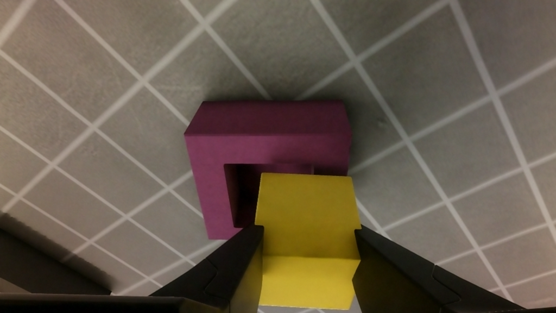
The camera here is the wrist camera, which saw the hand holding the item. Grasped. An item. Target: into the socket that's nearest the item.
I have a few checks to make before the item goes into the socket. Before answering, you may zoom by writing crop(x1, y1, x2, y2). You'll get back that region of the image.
crop(160, 13, 460, 313)
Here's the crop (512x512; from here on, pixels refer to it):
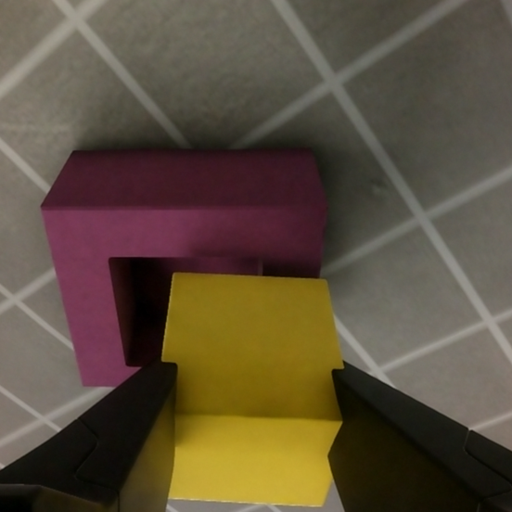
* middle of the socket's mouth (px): (189, 317)
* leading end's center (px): (245, 326)
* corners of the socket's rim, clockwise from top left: (107, 256), (265, 257), (260, 369), (125, 367)
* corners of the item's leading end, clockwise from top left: (172, 270), (329, 277), (306, 373), (175, 367)
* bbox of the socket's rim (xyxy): [107, 256, 265, 369]
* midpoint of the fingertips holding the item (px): (237, 381)
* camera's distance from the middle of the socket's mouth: 13.4 cm
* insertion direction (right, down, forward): [0.05, -0.57, 0.82]
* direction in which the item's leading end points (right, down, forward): [0.05, -0.65, 0.76]
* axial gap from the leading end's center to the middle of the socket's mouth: 4 mm
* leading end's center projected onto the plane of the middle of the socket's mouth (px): (245, 315)

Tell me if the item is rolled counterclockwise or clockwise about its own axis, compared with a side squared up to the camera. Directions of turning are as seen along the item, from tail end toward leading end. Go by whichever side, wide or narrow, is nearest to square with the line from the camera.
clockwise

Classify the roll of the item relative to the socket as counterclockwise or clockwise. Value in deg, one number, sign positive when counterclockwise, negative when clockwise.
-3

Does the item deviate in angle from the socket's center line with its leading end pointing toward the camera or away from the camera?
toward

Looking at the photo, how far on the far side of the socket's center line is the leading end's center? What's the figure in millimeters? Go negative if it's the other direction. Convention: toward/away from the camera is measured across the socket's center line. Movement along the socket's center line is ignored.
-1
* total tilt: 6 degrees
